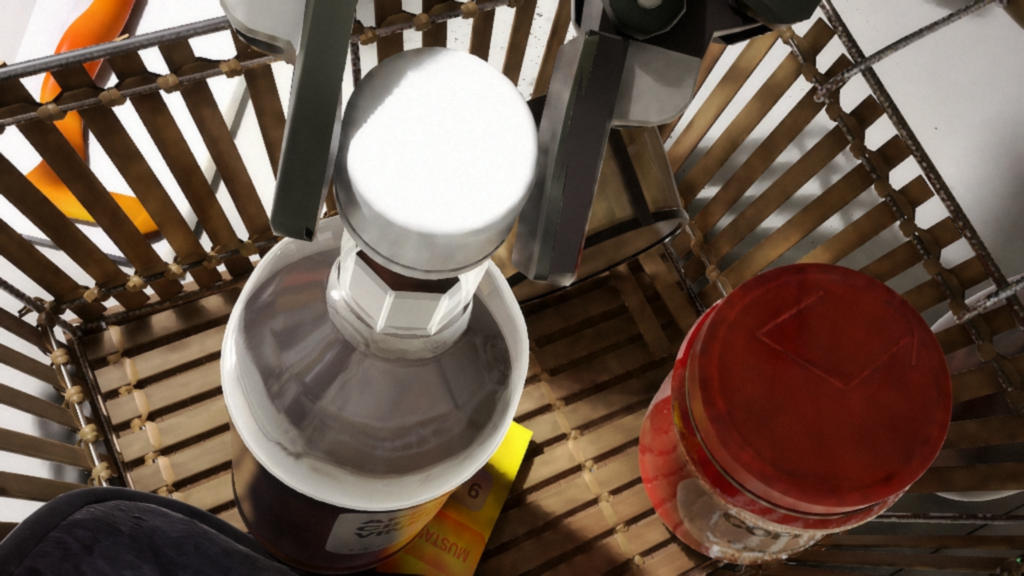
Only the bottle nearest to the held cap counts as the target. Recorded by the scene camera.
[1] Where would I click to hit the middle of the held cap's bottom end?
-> (426, 187)
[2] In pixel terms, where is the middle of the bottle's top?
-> (419, 235)
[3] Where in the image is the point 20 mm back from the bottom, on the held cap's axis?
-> (448, 138)
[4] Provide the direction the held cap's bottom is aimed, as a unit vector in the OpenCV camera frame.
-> [-0.24, 0.27, 0.93]
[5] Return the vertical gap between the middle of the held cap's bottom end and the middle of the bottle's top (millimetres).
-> 13 mm
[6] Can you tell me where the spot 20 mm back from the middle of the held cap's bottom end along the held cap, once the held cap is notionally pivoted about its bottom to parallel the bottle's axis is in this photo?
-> (447, 122)
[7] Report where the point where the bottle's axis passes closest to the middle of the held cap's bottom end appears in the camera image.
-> (431, 200)
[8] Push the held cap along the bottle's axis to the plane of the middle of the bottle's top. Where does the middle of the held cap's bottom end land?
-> (414, 222)
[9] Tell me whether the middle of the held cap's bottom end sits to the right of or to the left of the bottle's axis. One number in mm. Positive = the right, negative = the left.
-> -1
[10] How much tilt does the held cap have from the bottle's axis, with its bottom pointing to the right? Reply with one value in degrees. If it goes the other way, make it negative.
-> -2
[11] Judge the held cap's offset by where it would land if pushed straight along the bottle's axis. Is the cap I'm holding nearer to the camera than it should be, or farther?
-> It's farther than it should be.
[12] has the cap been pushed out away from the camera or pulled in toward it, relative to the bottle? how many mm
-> pushed out away from the camera, 2 mm
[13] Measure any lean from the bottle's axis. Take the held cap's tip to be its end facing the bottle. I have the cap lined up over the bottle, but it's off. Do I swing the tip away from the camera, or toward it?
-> Toward the camera.
